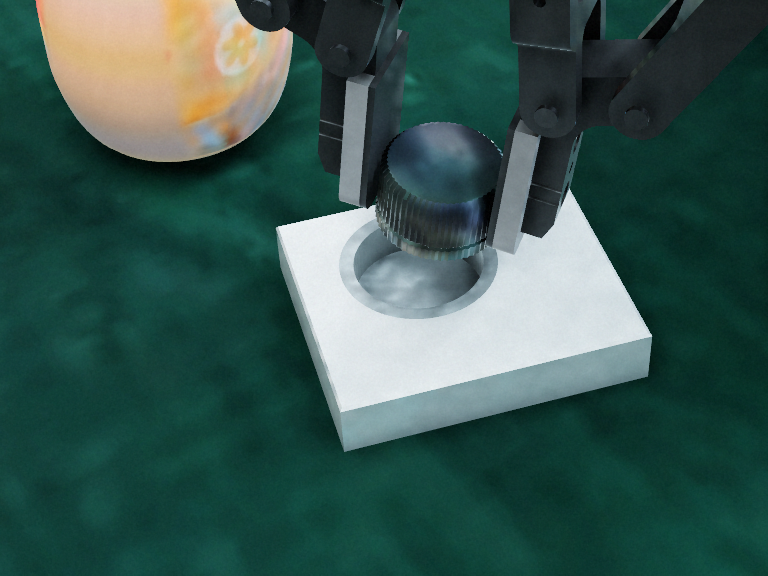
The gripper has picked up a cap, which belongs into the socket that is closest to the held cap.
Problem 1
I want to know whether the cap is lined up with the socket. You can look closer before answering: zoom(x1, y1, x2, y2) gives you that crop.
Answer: zoom(320, 40, 650, 370)
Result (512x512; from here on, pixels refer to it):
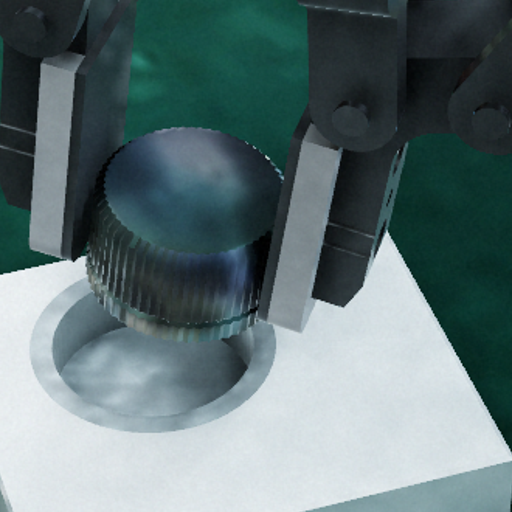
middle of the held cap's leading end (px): (184, 269)
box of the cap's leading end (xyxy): [85, 200, 282, 343]
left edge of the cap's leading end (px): (85, 266)
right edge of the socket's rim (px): (253, 340)
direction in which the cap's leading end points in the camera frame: [-0.06, 0.66, 0.75]
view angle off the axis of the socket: 46°
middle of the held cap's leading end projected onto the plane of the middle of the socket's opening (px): (185, 317)
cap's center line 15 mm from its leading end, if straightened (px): (182, 194)

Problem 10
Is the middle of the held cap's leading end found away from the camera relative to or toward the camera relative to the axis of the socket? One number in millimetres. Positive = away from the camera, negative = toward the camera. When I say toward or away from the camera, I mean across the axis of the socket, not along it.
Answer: 5.8

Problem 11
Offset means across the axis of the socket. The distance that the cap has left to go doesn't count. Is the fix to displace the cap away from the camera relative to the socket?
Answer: No

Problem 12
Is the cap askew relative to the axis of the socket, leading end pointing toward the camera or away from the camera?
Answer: away

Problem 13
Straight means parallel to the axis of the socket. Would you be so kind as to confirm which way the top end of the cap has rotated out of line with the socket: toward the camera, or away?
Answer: Toward

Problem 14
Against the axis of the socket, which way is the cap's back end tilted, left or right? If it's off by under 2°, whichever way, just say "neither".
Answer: right
